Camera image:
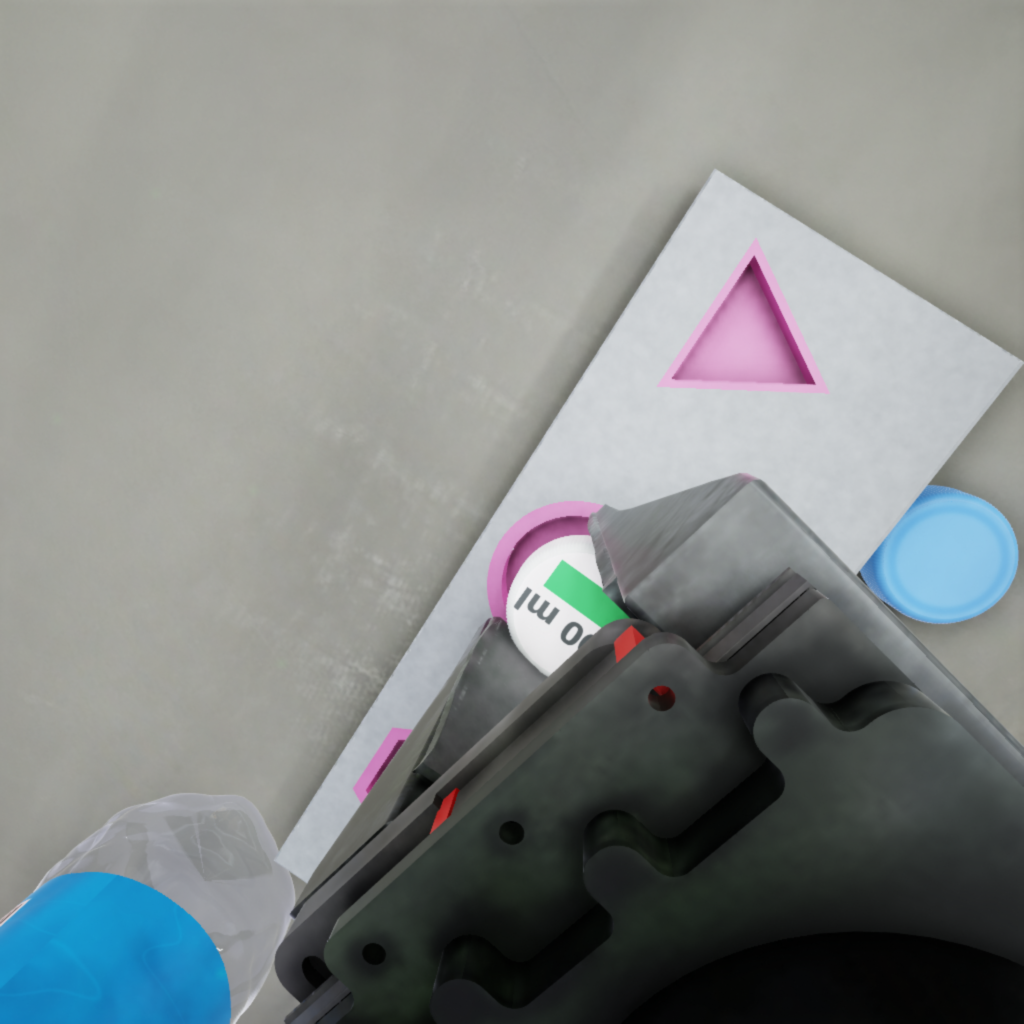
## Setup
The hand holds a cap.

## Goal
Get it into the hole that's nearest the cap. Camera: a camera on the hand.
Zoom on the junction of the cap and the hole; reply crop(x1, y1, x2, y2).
crop(460, 440, 740, 720)
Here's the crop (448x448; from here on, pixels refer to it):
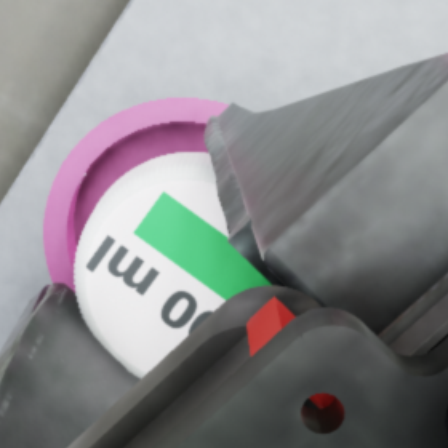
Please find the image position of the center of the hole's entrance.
(184, 239)
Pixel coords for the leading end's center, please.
(193, 262)
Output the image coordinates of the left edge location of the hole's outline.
(68, 213)
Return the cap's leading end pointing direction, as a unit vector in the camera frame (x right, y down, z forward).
[0.15, -0.10, 0.98]
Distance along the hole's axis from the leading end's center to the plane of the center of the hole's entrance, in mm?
11.2 mm
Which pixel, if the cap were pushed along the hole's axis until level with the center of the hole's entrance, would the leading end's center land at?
(197, 241)
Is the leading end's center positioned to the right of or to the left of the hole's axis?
right
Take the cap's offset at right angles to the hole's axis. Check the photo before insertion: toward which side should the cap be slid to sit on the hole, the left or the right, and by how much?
The left, 2.1 mm
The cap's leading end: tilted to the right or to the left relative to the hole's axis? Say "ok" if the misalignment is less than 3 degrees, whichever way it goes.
ok
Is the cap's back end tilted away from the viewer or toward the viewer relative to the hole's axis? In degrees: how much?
toward, 4 degrees
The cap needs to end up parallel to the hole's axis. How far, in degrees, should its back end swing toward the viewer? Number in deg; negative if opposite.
-4
